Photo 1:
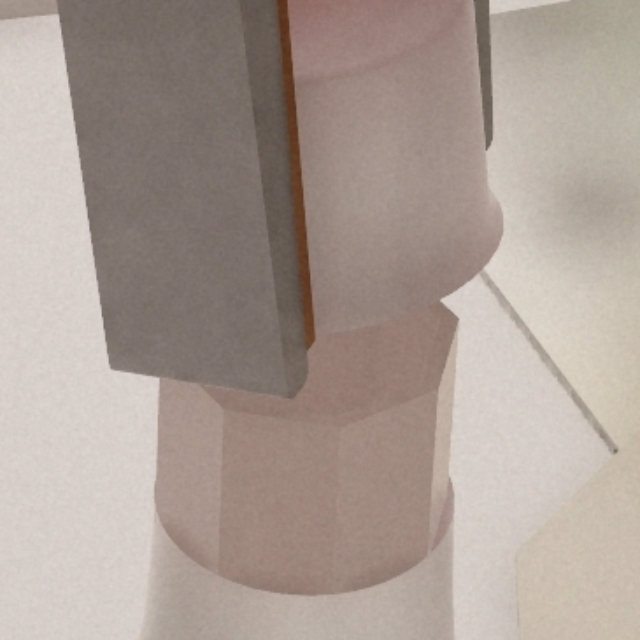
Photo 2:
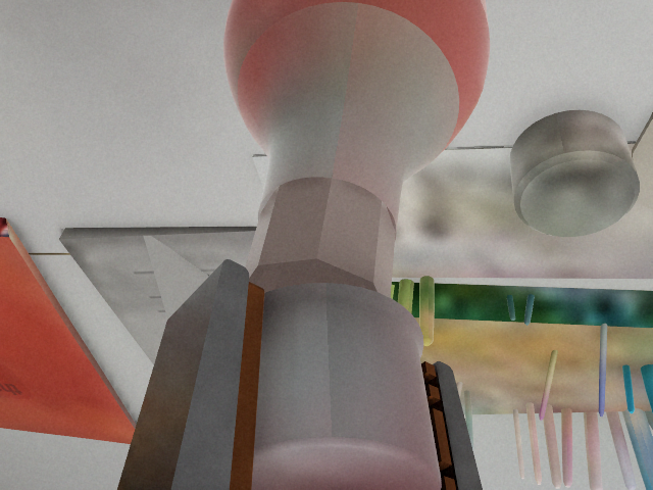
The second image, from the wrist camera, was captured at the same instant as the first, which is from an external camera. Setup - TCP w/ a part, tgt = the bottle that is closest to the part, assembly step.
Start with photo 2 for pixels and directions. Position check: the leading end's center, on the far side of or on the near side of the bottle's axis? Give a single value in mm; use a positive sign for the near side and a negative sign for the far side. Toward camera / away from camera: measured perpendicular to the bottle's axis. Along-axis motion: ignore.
0

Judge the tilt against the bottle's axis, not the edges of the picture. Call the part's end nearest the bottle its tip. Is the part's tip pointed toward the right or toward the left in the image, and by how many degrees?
Toward the left, 9°

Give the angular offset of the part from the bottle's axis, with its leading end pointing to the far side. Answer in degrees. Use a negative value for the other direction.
6
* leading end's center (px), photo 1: (307, 235)
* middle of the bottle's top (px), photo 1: (311, 332)
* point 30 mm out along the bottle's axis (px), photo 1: (326, 30)
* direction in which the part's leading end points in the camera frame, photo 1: [0.09, 0.86, 0.51]
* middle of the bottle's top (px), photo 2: (312, 307)
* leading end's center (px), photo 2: (319, 352)
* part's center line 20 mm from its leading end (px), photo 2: (322, 483)
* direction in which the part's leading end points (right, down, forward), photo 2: [-0.03, -0.70, 0.72]
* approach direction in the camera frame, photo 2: [0.13, -0.75, 0.65]
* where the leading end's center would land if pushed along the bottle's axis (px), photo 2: (326, 308)
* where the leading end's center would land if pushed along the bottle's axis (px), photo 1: (303, 315)

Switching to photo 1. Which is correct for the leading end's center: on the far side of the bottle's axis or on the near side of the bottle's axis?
far side

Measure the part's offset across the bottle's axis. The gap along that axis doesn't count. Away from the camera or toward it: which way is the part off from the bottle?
away
